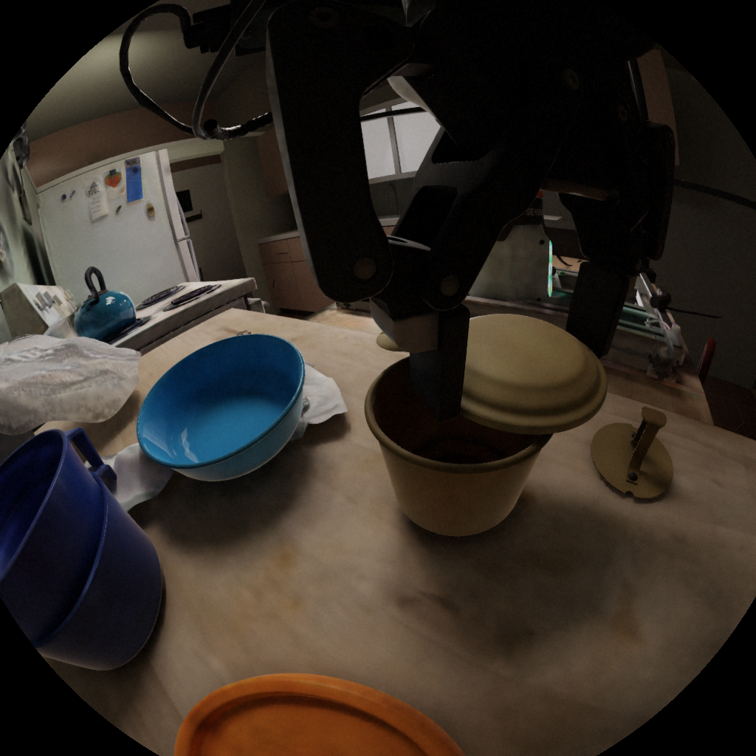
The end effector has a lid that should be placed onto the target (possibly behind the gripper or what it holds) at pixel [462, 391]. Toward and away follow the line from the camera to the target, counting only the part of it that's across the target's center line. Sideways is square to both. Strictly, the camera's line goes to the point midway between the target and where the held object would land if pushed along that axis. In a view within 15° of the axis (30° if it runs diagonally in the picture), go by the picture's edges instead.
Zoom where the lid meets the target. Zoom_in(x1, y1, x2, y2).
zoom_in(320, 210, 740, 630)
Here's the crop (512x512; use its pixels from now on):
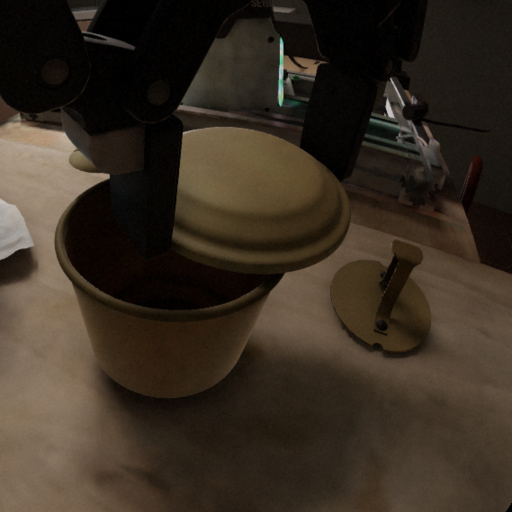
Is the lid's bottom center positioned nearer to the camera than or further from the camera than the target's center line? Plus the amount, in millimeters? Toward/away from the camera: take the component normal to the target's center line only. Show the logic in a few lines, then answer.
Bottom at (239, 187), target at (173, 222)
Gap along the axis ≈ 3.5 mm
Pushed straight on, it lands at (238, 196)
Its miss has a component of 30.7 px further from the camera
Scale that way ≈ 1.82 px/mm
Offset = 30.7 / 1.82 = 16.9 mm
Answer: 16.9 mm further
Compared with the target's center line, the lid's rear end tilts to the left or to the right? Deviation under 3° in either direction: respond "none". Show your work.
Bottom at (239, 187)
10 mm back along its center line: (243, 160)
If it were straight, that would be at (242, 159)
The difference has a component of 1.4 px to the right
At about 3.17 px/mm, that's 1.4 / 3.17 = 0.4 mm
Its rear end leans asin(0.4 / 10) = 2° that way, so its bottom points to the left
Answer: none
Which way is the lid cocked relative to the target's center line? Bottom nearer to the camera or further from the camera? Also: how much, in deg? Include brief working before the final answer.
If it were straight, the lid would be seen about 60° from end-on
It's seen about 57° from end-on
Its rear end leans 60 - 57 = 3° nearer to the camera, so its bottom points further from the camera
Answer: 3° further
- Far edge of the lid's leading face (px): (235, 136)
